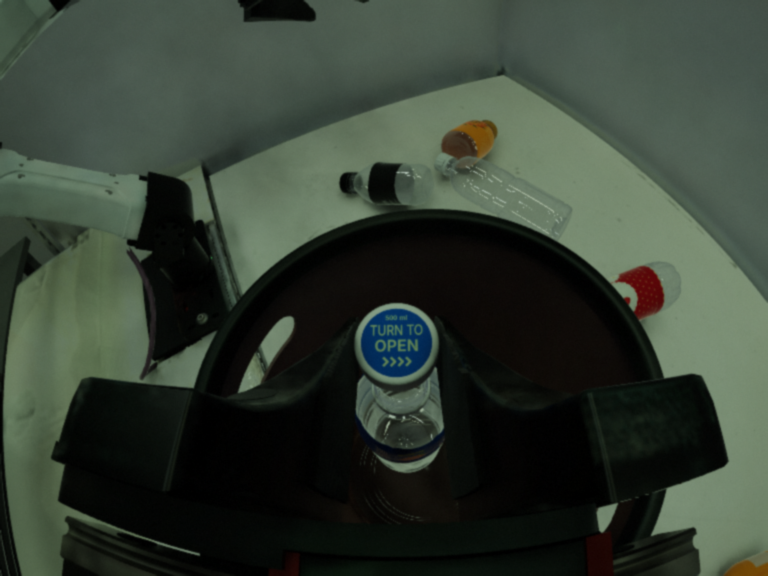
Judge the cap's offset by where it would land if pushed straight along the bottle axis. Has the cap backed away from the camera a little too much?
No

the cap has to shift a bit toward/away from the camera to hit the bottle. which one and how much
away, 2.3 mm

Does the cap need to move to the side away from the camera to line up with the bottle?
Yes

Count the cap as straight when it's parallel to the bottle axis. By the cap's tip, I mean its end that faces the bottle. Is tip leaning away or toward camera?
away

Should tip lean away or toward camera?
toward
